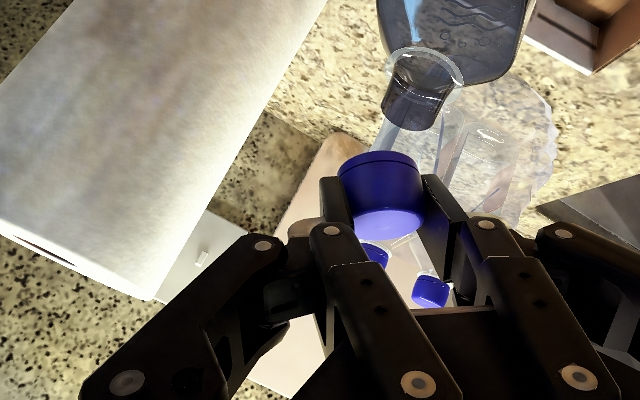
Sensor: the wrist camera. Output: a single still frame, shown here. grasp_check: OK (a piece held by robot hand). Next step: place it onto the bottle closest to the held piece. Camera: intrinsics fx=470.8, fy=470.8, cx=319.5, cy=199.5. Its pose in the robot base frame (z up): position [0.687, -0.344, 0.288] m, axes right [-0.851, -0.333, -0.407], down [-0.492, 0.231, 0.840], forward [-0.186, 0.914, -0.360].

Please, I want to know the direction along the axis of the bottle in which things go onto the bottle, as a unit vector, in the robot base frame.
[0.00, 0.00, -1.00]
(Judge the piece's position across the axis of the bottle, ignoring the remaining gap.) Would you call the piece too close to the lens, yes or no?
Yes
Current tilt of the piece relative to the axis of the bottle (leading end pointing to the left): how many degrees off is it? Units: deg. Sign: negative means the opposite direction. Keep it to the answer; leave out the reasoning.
26
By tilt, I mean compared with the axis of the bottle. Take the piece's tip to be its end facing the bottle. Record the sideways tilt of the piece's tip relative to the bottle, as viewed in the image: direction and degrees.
Left, 26°
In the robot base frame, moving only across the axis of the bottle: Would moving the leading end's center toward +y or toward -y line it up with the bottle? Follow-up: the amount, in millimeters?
+y, 4.9 mm
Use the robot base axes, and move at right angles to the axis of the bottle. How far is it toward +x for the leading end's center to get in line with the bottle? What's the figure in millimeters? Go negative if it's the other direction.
-3.3
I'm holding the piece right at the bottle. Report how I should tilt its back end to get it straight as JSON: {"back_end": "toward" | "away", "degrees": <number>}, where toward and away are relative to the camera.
{"back_end": "away", "degrees": 7}
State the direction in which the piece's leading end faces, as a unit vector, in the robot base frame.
[0.39, 0.23, -0.89]
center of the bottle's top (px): [407, 113]
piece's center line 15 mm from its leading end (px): [380, 208]
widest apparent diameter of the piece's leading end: 81 px
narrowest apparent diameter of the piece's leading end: 41 px
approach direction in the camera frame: [0.41, -0.84, 0.36]
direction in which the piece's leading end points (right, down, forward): [-0.04, -0.89, 0.46]
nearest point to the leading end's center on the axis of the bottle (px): [378, 179]
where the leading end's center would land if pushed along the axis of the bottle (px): [406, 103]
